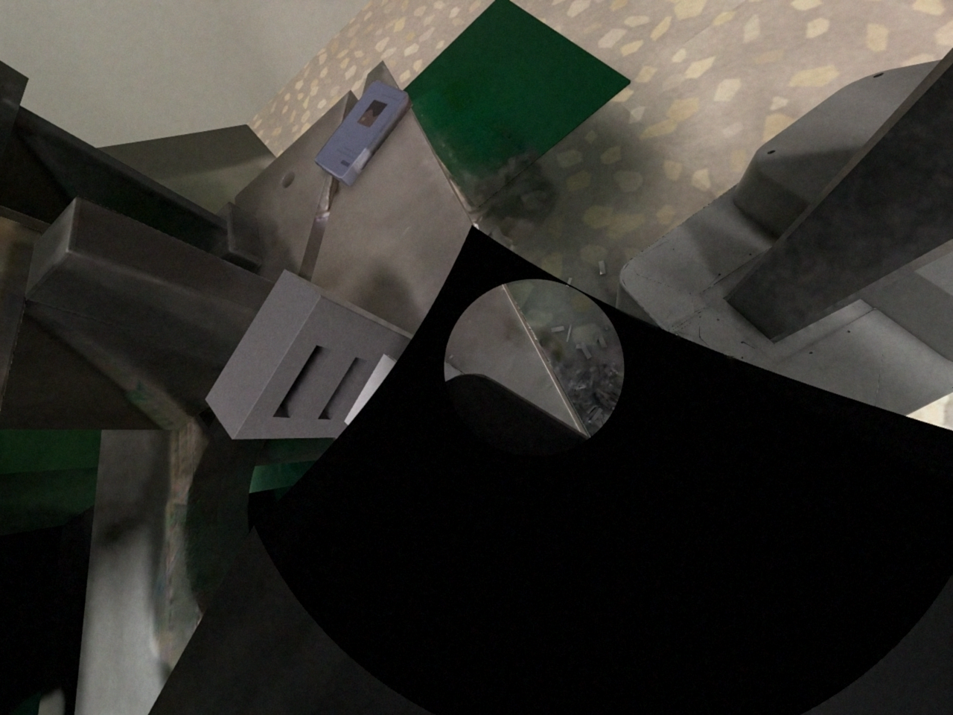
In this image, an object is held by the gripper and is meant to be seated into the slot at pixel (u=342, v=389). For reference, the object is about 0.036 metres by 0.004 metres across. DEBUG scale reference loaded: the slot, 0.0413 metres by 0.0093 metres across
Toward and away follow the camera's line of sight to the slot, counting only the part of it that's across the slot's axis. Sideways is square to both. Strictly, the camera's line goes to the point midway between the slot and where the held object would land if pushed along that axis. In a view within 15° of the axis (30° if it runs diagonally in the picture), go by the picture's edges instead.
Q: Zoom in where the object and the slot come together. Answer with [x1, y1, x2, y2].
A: [220, 200, 490, 470]
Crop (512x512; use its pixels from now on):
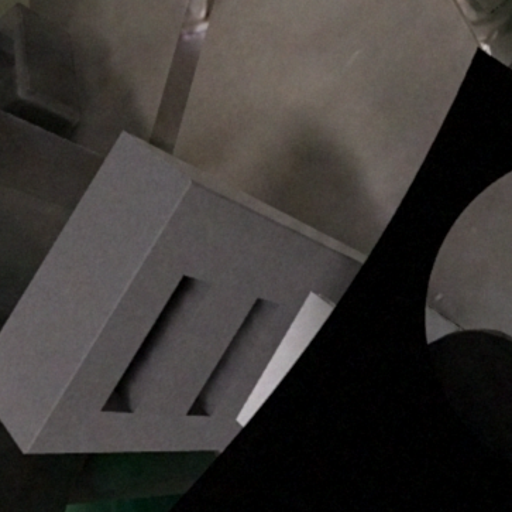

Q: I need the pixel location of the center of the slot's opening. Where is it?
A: (233, 358)

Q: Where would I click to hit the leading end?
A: (279, 356)

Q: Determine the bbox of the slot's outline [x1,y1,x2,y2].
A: [185, 297, 279, 416]

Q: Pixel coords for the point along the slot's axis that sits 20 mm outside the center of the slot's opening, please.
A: (272, 394)

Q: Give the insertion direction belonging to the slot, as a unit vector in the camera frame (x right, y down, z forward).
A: [-0.76, -0.48, 0.44]

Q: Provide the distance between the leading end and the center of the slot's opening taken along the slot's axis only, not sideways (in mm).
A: 34.1 mm

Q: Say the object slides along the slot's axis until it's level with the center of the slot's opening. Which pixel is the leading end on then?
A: (203, 290)

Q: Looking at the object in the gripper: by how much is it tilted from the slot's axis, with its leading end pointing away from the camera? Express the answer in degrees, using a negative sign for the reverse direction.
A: -1

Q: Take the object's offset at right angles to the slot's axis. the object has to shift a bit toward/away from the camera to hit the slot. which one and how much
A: away, 27.8 mm

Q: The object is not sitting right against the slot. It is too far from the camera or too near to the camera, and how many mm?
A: Too near to the camera, by 27.8 mm.

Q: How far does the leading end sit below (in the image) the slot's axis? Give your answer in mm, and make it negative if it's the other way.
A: -8.1

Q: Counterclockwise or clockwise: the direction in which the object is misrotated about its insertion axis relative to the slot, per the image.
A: counterclockwise

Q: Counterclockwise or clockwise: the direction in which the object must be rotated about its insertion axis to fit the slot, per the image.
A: clockwise

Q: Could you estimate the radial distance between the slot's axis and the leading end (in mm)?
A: 28.9 mm
